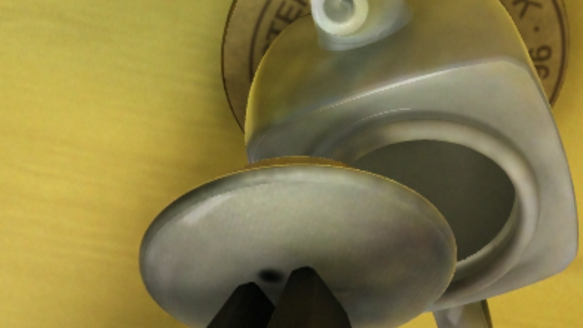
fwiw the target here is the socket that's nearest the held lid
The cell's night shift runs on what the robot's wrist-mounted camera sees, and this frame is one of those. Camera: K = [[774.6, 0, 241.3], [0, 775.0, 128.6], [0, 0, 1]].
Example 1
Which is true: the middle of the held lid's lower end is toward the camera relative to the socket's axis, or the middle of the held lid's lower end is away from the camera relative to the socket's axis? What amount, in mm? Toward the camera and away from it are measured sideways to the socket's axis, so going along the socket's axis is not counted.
13 mm toward
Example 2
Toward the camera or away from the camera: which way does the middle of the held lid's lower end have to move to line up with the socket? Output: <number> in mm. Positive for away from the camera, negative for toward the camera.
13
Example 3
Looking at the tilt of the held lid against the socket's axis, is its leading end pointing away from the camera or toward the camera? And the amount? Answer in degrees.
14° toward
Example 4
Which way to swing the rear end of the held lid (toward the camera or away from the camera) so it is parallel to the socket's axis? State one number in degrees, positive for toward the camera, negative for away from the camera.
14
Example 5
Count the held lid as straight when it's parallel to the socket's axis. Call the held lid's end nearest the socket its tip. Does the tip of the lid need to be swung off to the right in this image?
Yes.
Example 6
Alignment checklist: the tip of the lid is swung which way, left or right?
left
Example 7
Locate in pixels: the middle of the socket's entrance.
x=418, y=224
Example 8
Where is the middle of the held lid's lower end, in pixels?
x=293, y=218
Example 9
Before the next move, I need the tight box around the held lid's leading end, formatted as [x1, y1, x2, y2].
[195, 153, 392, 271]
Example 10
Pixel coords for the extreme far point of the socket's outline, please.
x=419, y=296
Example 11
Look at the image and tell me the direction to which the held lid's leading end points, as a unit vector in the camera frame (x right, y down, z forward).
[0.01, -0.73, 0.68]
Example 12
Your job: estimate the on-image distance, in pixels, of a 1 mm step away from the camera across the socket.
3.8
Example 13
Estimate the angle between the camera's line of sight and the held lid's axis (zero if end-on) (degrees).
54
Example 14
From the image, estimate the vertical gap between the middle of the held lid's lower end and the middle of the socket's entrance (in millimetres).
12
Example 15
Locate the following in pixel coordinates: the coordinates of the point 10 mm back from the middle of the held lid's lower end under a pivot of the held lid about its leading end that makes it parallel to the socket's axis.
x=292, y=255
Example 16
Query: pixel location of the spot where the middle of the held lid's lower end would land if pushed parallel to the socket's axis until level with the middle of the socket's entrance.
x=295, y=180
